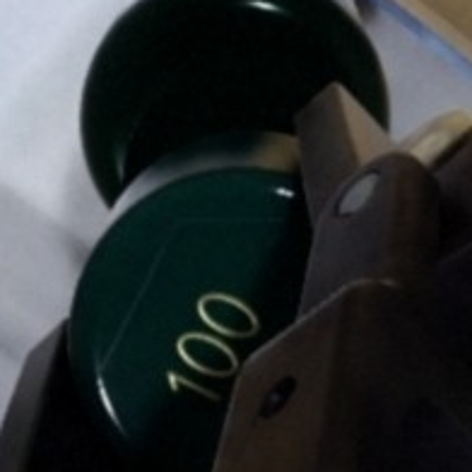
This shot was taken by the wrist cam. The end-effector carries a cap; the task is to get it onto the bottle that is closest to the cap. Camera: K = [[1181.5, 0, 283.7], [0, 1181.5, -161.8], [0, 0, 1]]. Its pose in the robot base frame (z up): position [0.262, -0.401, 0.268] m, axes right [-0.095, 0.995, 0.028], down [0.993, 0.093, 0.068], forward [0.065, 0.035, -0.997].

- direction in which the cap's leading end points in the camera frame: [0.02, -0.04, 1.00]
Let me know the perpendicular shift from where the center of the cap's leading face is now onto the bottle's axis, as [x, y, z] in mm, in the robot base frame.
[-7.4, -3.0, 0.0]
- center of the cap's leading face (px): (249, 283)
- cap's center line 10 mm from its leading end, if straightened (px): (249, 320)
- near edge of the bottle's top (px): (235, 68)
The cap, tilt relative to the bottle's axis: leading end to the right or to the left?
right
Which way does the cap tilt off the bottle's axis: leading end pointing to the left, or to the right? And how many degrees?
right, 3°
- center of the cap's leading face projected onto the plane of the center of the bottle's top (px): (249, 231)
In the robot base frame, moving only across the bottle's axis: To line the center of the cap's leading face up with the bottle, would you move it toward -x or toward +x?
-x
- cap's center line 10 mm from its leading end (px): (245, 317)
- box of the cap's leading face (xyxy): [94, 128, 405, 435]
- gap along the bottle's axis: 16.3 mm
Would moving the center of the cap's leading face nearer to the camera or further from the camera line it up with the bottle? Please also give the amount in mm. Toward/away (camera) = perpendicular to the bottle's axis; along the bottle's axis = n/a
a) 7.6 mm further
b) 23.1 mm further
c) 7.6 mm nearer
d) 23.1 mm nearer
c
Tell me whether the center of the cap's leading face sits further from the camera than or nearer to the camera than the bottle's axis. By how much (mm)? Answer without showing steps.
further, 7.6 mm
